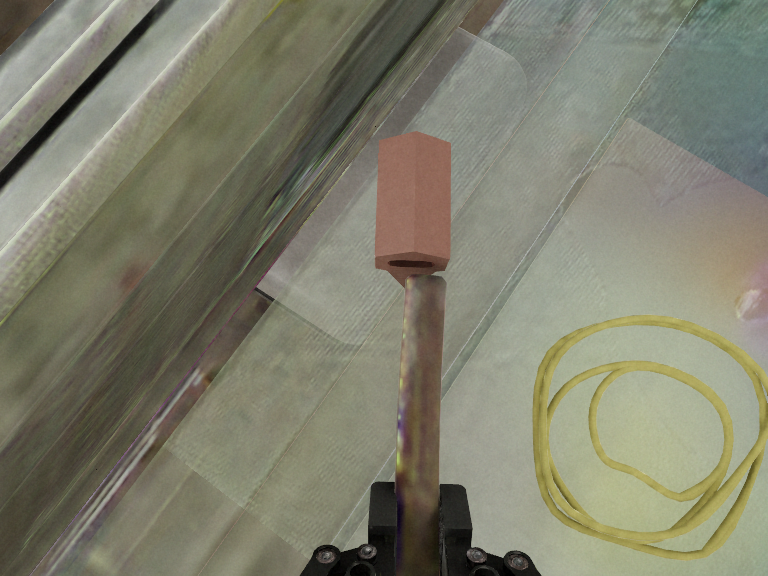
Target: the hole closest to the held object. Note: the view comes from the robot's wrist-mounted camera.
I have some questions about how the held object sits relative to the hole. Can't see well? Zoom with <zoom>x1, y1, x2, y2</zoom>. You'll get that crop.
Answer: <zoom>280, 230, 510, 460</zoom>
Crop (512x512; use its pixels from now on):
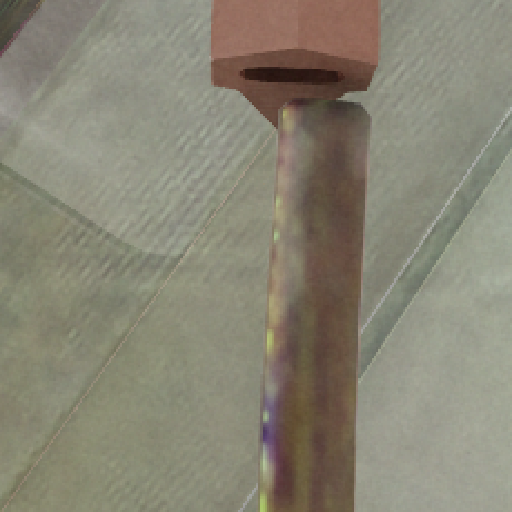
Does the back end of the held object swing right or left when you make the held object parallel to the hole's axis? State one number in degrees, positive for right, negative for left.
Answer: 0.8
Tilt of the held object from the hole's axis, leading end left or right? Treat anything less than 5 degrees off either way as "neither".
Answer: neither
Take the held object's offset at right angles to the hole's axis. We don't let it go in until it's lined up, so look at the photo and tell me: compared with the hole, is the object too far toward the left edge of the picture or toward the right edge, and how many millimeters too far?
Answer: Toward the right edge, 4.6 mm
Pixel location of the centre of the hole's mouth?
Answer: (292, 75)
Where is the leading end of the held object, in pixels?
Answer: (324, 102)
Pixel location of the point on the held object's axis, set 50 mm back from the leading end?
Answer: (313, 467)
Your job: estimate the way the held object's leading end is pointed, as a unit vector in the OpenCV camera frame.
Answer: [0.04, -0.98, 0.20]
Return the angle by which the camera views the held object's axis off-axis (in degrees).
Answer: 77.3 degrees
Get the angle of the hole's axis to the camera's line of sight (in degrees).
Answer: 73.6 degrees
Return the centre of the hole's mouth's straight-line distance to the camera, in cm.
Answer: 18.0 cm
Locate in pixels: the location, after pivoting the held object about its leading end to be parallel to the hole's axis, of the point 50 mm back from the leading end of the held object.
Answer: (318, 468)
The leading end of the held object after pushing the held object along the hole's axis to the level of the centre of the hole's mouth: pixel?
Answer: (324, 79)
